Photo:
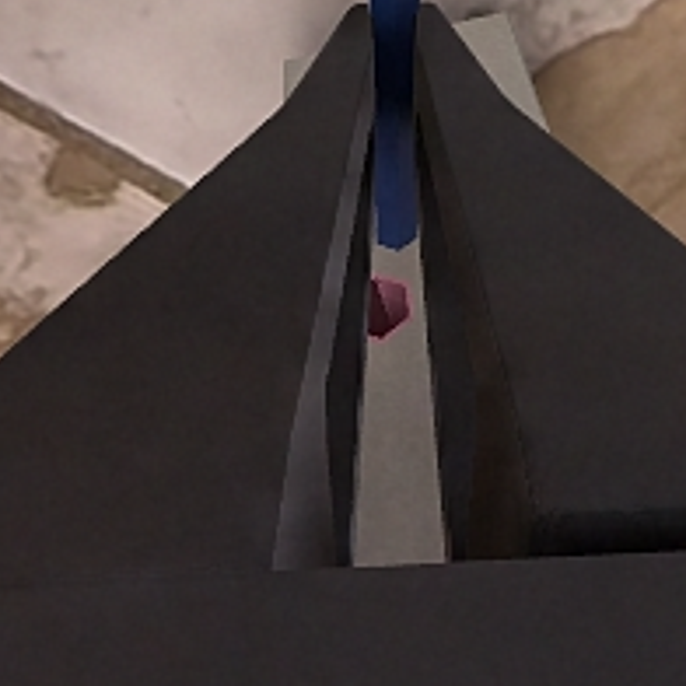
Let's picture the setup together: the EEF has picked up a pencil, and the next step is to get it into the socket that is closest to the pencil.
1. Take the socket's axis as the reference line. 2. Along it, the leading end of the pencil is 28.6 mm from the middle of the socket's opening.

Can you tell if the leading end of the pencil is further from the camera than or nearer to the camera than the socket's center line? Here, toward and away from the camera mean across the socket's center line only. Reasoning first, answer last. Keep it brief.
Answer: Leading end at (395,231), socket at (378,307)
Gap along the axis ≈ 28.6 mm
Pushed straight in, it lands at (422,327)
Its miss has a component of 35.4 px nearer to the camera
Scale that way ≈ 5.3 px/mm
Offset = 35.4 / 5.3 = 6.7 mm
Final answer: Nearer
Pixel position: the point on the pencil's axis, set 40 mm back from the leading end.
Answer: (393,38)
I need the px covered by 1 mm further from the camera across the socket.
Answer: 5.1
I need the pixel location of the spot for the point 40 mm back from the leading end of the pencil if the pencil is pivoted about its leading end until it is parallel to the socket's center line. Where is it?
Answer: (344,52)
